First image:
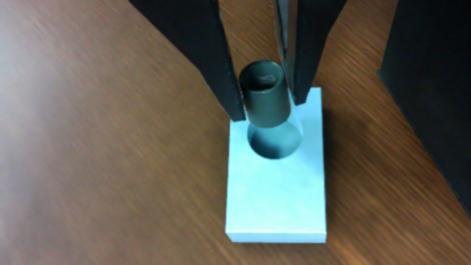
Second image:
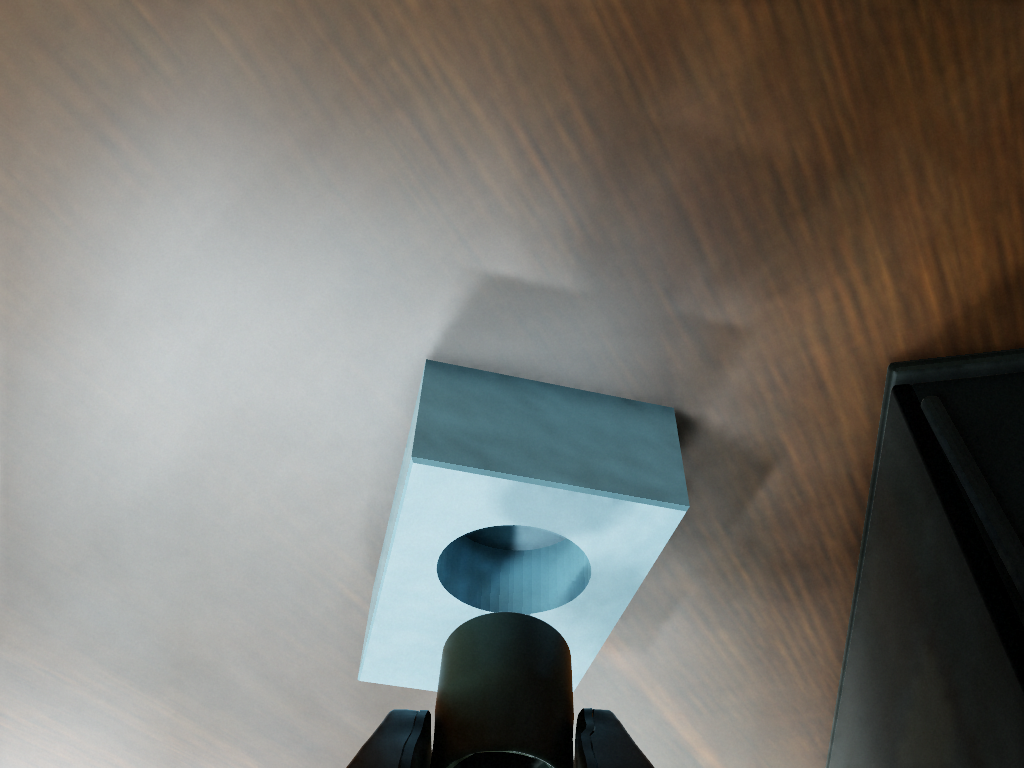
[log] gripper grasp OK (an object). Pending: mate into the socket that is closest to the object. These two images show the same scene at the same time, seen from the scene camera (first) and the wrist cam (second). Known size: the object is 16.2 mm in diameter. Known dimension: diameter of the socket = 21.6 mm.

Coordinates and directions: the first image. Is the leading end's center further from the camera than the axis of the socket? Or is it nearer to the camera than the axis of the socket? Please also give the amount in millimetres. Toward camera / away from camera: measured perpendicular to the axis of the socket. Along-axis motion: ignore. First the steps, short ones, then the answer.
The first image: leading end at (269, 111), socket at (274, 133)
The second image: leading end at (506, 657), socket at (513, 572)
Let g be the gap along the axis, d the offset away from the first image's camera, and s the offset to the right in the first image
s ≈ -0.7 mm
In the first image it looks 7.9 mm out along the axis: 0.4 g + 0.92 d = 7.9
In the second image it looks 10.3 mm out along the axis: 0.83 g - 0.56 d + 0.03 s = 10.3
Solving: g = 14.1 mm, d = 2.5 mm
=> 2.5 mm further

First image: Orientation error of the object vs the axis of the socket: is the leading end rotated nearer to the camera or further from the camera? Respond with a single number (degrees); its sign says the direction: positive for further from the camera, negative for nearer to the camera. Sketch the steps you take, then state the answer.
Leading end at (269, 111)
10 mm back along its center line: (265, 93)
If it were straight, that would be at (266, 99)
The difference has a component of 6.7 px further from the camera
At about 2.57 px/mm, that's 6.7 / 2.57 = 2.6 mm
Its rear end leans asin(2.6 / 10) = 15° that way, so its leading end points nearer to the camera
=> -15

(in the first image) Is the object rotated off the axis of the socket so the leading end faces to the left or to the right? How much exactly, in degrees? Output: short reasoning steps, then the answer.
Leading end at (269, 111)
10 mm back along its center line: (265, 93)
If it were straight, that would be at (266, 99)
The difference has a component of 0.5 px to the left
At about 2.92 px/mm, that's 0.5 / 2.92 = 0.2 mm
Its rear end leans asin(0.2 / 10) = 1° that way, so its leading end points to the right
=> 1° right

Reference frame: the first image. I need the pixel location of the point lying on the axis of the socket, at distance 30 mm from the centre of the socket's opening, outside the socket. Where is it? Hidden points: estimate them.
(268, 97)

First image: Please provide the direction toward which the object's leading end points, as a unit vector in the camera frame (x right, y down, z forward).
[0.18, 0.62, 0.77]

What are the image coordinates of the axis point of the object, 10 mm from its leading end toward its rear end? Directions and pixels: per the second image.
(504, 723)

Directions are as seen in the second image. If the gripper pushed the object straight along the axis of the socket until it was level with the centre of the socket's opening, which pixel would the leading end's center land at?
(509, 562)

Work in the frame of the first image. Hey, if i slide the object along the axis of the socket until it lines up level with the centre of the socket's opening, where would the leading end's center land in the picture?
(271, 127)

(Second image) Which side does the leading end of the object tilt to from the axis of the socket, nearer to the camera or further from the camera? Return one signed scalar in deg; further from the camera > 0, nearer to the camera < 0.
15

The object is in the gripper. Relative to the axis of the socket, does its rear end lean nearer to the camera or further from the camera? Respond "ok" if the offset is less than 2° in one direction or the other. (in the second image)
nearer

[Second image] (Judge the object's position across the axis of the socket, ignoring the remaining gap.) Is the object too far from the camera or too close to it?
Too close to the camera, by 2.4 mm.

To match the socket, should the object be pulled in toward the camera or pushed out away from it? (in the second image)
Pushed out
